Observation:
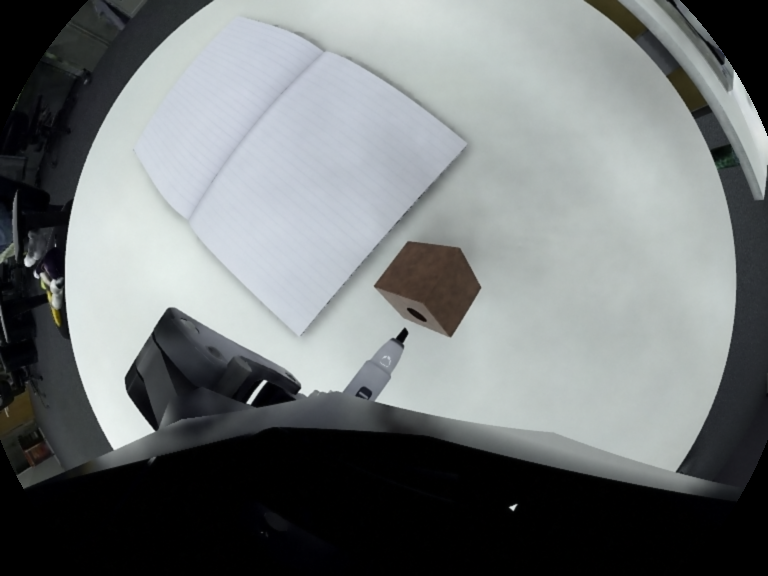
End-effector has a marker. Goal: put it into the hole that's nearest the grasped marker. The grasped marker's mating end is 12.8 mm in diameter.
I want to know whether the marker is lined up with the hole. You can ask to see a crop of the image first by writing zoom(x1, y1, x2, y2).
zoom(330, 280, 440, 390)
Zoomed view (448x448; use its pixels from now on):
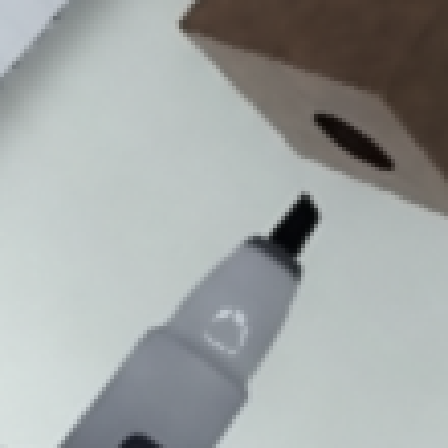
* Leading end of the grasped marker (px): [313, 203]
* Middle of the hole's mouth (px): [353, 142]
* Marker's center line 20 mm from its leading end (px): [229, 320]
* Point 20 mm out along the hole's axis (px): [273, 257]
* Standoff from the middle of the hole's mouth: 11.1 mm
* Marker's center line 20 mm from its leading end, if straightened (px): [229, 322]
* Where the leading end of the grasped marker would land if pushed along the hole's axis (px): [358, 138]
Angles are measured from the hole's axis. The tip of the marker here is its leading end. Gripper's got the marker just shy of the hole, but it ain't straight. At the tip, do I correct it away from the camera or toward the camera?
Toward
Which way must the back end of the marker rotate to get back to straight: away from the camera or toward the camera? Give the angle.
Away from the camera, 5°
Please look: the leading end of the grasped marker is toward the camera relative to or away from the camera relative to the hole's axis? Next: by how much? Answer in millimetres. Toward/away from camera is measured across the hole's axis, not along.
Unclear from this view: somewhere between 7.0 mm toward and 4.0 mm away. A closer look or another angle would help.
